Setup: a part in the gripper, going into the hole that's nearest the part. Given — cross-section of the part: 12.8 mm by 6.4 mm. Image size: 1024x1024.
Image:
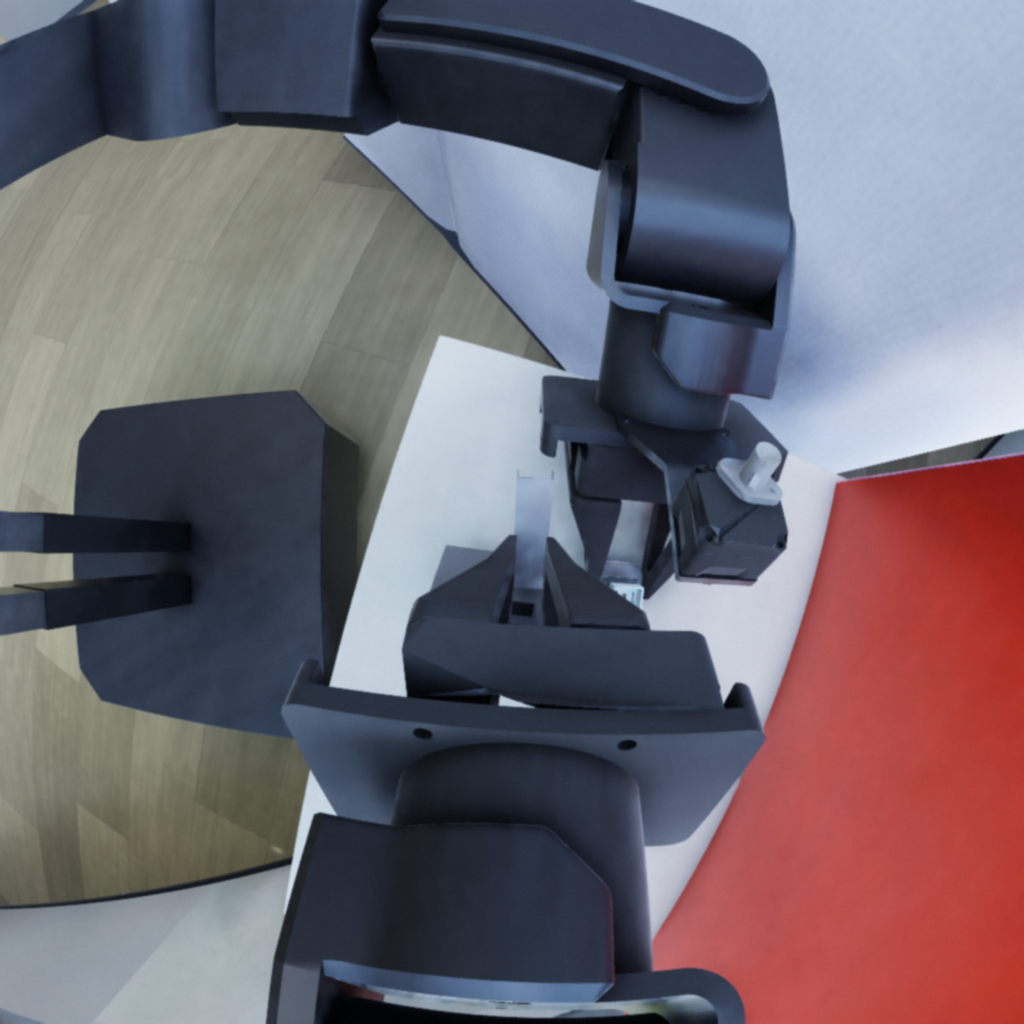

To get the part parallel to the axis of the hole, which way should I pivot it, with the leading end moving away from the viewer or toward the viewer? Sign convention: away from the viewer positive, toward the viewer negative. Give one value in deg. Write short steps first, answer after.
Leading end at (528, 582)
50 mm back along its center line: (535, 476)
If it were straight, that would be at (544, 472)
The difference has a component of 4.9 px toward the viewer
At about 1.18 px/mm, that's 4.9 / 1.18 = 4.2 mm
Its rear end leans asin(4.2 / 50) = 5° that way, so its leading end points away from the viewer
So: -5

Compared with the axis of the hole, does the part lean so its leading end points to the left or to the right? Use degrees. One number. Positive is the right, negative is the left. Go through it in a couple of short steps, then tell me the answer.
Leading end at (528, 582)
50 mm back along its center line: (535, 476)
If it were straight, that would be at (544, 472)
The difference has a component of 8.3 px to the left
At about 2.82 px/mm, that's 8.3 / 2.82 = 2.9 mm
Its rear end leans asin(2.9 / 50) = 3° that way, so its leading end points to the right
So: +3

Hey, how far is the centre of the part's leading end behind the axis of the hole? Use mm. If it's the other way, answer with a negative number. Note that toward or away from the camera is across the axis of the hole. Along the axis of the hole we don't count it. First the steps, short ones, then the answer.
Leading end at (528, 582), hole at (515, 608)
Gap along the axis ≈ 2.9 mm
Pushed straight in, it lands at (527, 588)
Its miss has a component of 21.2 px away from the viewer
Scale that way ≈ 1.57 px/mm
Offset = 21.2 / 1.57 = 13.5 mm
So: +13.5

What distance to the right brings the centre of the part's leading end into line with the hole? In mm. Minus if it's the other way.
-3.6

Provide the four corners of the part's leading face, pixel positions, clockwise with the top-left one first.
(513, 576), (543, 578), (543, 589), (512, 587)

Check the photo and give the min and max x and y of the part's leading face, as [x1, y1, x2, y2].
[512, 576, 543, 589]

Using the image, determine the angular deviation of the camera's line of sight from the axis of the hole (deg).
50 degrees

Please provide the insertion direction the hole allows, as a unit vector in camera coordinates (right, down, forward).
[-0.10, 0.87, 0.49]

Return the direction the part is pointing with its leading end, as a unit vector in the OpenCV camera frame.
[-0.03, 0.83, 0.56]
